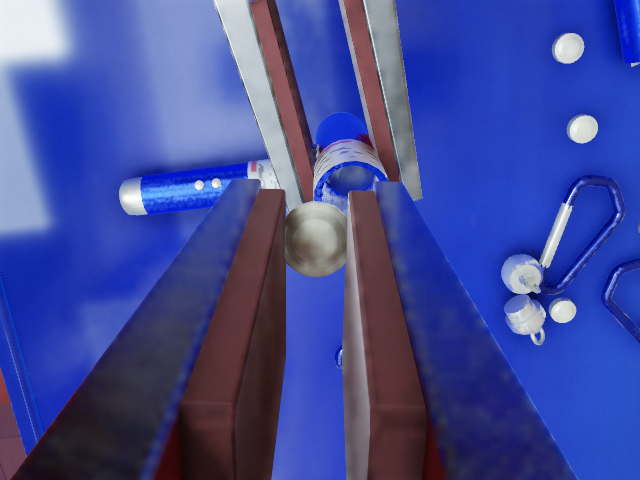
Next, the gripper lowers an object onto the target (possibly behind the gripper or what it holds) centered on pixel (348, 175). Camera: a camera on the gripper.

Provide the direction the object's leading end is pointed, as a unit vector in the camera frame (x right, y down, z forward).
[0.02, -0.11, 0.99]

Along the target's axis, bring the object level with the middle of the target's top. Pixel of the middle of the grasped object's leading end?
(322, 160)

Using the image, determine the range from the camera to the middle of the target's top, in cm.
11.6 cm

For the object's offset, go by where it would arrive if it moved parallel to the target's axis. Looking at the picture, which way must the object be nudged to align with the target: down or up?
Down

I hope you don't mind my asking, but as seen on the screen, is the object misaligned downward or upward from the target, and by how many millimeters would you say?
Upward, 3.0 mm

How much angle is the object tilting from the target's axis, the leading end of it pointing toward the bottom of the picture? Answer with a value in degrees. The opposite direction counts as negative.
14

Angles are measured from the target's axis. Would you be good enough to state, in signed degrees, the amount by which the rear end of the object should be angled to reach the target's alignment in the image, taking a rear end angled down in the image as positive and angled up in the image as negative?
+14°

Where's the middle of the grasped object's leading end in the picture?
(316, 237)

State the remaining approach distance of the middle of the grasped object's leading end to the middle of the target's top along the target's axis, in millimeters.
Unclear when looking along the axis: roughly 37 to 50 mm. A side view would help.
